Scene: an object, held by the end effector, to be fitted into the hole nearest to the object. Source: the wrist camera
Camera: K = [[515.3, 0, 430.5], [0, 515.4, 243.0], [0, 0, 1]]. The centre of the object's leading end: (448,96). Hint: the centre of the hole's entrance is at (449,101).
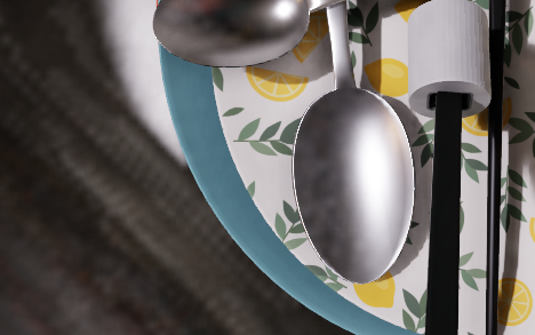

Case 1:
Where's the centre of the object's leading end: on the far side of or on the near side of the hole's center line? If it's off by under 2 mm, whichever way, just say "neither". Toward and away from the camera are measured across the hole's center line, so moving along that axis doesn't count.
near side
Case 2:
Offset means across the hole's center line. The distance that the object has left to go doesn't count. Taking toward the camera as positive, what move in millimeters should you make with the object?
-4.2 mm
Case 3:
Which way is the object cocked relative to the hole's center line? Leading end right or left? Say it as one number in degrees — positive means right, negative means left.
3
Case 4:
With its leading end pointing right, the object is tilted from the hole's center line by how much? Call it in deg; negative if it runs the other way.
3
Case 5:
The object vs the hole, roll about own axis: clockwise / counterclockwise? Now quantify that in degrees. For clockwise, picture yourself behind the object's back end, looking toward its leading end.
clockwise, 2 degrees
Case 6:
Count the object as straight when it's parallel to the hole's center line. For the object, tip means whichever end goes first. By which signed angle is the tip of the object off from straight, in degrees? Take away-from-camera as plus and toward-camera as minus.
+14°
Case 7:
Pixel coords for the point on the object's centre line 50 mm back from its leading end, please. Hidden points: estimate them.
(443,266)
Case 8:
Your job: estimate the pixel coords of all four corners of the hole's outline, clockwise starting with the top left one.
(429,93), (471,93), (468,109), (428,109)
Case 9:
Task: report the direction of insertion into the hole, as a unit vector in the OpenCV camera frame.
[-0.02, -0.98, 0.21]
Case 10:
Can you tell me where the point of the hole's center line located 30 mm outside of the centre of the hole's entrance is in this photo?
(452,205)
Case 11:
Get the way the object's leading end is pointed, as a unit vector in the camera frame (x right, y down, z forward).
[0.04, -0.90, 0.43]
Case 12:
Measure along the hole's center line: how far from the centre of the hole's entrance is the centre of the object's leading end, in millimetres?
0.7 mm
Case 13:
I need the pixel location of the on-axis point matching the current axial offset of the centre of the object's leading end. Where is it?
(449,104)
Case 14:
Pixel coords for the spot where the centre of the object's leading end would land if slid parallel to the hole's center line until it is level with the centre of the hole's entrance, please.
(448,94)
